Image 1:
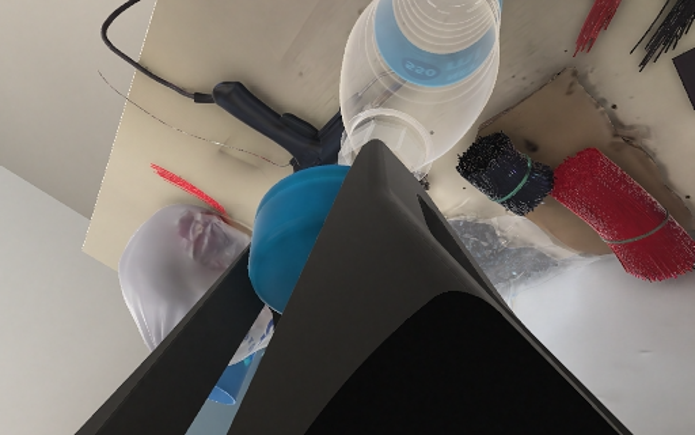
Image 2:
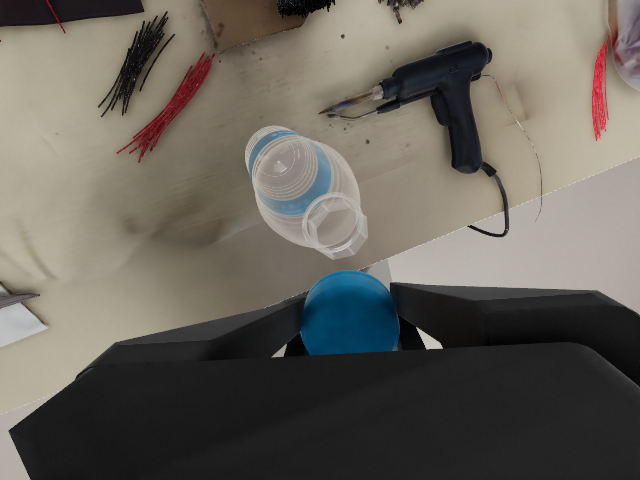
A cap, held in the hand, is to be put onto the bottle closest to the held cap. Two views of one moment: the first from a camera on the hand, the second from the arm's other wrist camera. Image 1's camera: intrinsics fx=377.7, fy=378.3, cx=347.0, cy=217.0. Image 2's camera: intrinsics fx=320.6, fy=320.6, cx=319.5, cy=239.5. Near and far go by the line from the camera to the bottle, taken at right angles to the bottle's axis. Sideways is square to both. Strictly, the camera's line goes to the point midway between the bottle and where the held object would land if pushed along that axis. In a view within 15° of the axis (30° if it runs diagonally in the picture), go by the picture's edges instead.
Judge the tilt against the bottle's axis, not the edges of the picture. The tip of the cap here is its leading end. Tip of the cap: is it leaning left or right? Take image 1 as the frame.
Left.
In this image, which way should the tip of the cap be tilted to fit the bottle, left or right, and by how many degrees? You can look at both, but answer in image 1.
Right, 19 degrees
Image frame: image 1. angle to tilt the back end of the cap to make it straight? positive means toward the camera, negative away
-10°
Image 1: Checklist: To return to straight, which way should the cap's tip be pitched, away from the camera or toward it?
The tip should be pitched 10° toward the camera.
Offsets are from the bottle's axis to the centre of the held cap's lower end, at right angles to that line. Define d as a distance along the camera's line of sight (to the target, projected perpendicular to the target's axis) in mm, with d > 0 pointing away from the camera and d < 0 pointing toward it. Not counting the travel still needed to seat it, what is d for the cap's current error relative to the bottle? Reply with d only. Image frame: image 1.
-17
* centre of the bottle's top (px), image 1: (376, 176)
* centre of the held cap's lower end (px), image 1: (333, 226)
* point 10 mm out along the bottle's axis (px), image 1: (368, 198)
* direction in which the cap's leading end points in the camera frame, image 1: [-0.06, -0.68, 0.73]
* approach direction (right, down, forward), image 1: [0.30, -0.71, 0.64]
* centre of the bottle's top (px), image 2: (341, 233)
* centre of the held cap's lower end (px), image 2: (349, 311)
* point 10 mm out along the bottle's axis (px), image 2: (349, 241)
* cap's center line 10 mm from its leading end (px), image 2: (349, 326)
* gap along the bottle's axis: 0.038 m
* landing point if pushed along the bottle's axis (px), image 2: (321, 264)
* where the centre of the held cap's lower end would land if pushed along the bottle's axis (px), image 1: (377, 128)
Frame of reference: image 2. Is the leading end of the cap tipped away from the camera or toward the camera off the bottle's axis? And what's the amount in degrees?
away, 18 deg
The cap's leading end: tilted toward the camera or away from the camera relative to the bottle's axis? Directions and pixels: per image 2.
away
